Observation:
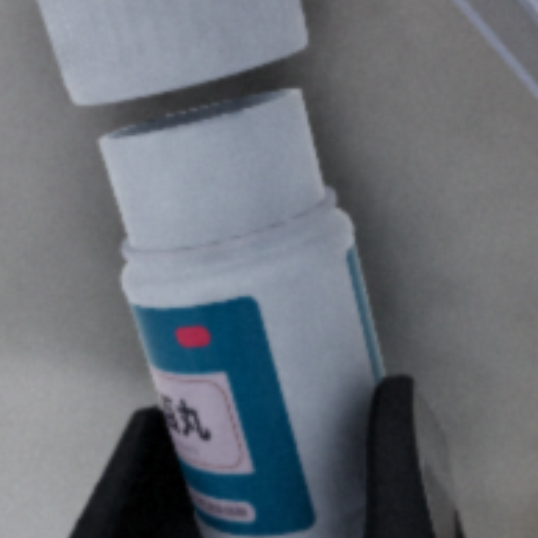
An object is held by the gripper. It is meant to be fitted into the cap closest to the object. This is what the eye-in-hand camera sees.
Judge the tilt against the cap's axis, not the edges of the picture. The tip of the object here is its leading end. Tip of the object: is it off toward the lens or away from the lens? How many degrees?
Away from the lens, 4°
